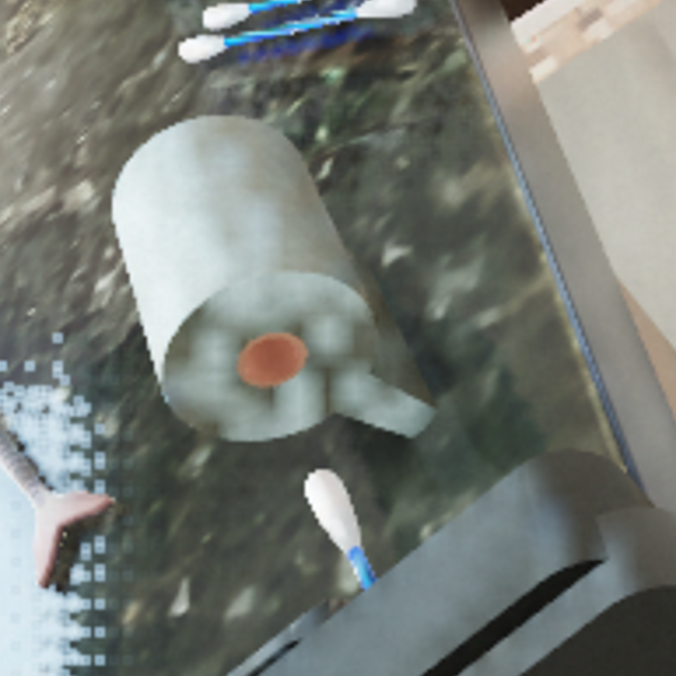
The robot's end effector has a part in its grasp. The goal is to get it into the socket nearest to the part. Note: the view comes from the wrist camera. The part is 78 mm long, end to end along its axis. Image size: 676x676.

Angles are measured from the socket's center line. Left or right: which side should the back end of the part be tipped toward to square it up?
Left

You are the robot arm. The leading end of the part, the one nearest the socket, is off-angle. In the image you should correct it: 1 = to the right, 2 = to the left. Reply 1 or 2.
1

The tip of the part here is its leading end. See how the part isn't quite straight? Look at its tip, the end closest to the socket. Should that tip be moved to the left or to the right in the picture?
Right

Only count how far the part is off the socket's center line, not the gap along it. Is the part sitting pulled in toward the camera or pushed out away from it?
Pulled in toward the camera, 1.7 mm.
